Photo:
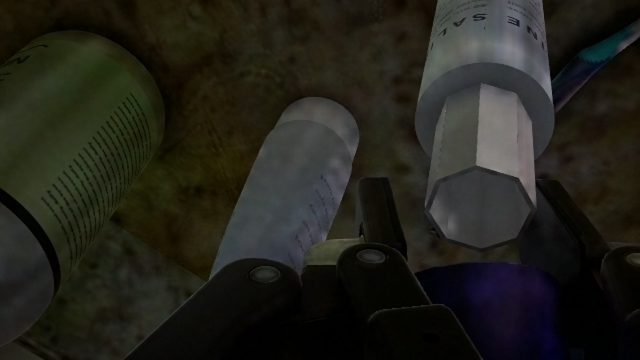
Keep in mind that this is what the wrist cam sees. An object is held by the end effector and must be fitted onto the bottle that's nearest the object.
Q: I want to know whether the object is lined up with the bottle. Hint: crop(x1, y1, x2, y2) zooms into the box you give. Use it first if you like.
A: crop(330, 80, 610, 360)
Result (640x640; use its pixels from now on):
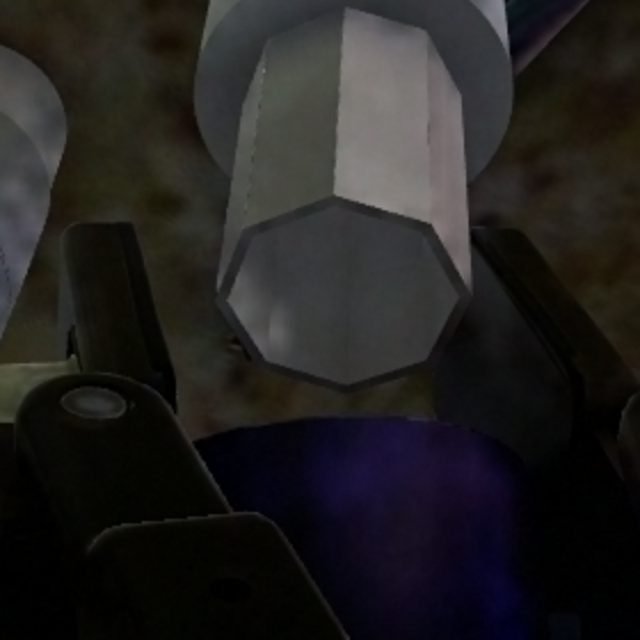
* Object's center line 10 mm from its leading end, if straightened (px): (322,567)
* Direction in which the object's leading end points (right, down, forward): [0.02, -0.87, 0.48]
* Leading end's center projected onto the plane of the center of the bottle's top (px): (331,384)

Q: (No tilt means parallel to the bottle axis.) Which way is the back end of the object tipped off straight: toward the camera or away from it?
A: The back end is tipped away from the camera.

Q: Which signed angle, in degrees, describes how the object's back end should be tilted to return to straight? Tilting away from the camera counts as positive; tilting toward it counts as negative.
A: -26°
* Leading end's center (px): (326,486)

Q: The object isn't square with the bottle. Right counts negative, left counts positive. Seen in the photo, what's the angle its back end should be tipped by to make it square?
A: 8°

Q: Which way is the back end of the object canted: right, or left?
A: It's canted right.

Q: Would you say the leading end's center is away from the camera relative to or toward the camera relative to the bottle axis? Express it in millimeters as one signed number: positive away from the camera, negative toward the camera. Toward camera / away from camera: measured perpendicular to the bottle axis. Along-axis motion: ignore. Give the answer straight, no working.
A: 11
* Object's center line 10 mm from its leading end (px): (336,593)
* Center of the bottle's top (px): (341,299)
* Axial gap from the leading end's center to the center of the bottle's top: 14 mm
